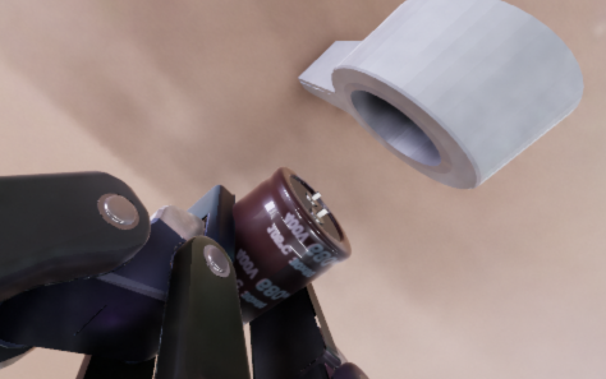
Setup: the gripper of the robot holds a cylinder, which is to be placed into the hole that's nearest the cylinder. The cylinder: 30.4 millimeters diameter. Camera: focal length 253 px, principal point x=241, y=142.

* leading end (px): x=322, y=200
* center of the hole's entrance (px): x=390, y=127
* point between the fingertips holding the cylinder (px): x=243, y=235
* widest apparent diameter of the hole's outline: 113 px
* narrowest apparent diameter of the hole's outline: 33 px
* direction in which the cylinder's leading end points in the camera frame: [0.71, -0.65, -0.27]
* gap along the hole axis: 29.3 mm
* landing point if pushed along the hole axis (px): x=405, y=129
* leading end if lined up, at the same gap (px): x=316, y=192
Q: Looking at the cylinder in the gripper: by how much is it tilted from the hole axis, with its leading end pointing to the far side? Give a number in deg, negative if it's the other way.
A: -6.7
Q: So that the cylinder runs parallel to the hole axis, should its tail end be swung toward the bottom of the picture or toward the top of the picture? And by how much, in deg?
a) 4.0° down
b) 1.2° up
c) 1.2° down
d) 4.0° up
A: a
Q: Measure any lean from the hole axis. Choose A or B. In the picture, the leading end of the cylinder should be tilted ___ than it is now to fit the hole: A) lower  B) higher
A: B
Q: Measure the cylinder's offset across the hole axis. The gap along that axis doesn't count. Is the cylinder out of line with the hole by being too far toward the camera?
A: Yes
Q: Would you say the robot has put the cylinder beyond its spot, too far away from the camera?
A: No
